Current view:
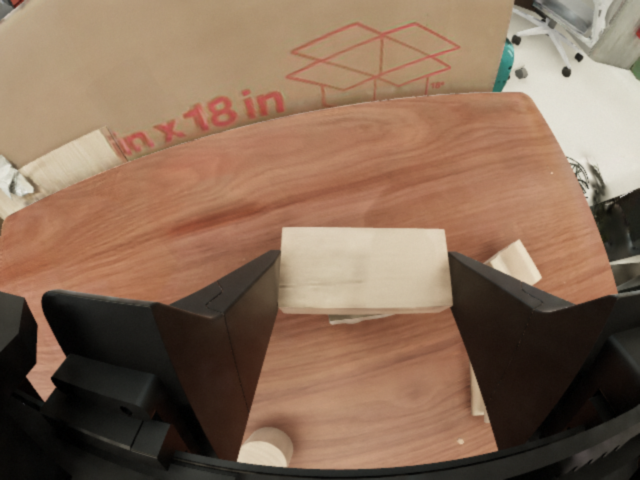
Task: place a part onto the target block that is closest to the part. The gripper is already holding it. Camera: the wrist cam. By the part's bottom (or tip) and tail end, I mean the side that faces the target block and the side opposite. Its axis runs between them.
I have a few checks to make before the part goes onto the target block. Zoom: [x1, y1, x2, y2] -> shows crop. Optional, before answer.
[260, 140, 520, 400]
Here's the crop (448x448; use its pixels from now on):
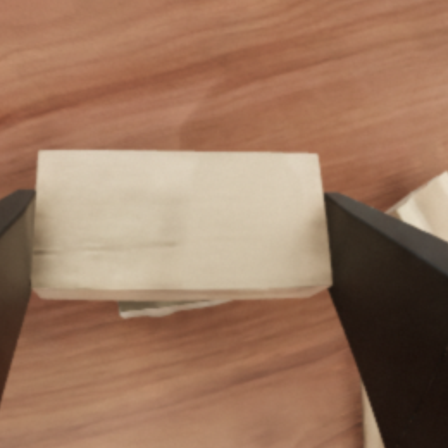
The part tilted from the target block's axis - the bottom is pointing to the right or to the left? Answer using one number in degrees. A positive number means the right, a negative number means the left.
0
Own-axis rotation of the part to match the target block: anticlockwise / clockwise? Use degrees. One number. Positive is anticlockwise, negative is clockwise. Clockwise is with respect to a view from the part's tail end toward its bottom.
8
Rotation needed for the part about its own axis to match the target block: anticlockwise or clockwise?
anticlockwise
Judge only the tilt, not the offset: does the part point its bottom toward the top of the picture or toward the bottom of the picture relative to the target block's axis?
down
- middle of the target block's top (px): (177, 240)
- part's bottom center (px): (177, 236)
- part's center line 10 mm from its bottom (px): (182, 223)
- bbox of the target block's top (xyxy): [102, 170, 252, 315]
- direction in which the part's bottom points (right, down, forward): [0.03, 0.37, 0.93]
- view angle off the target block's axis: 12 degrees
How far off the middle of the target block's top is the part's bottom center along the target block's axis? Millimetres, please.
Unclear from nearly end-on: probably 0 to 7 mm. A side view would settle it.
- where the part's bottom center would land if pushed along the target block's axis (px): (177, 237)
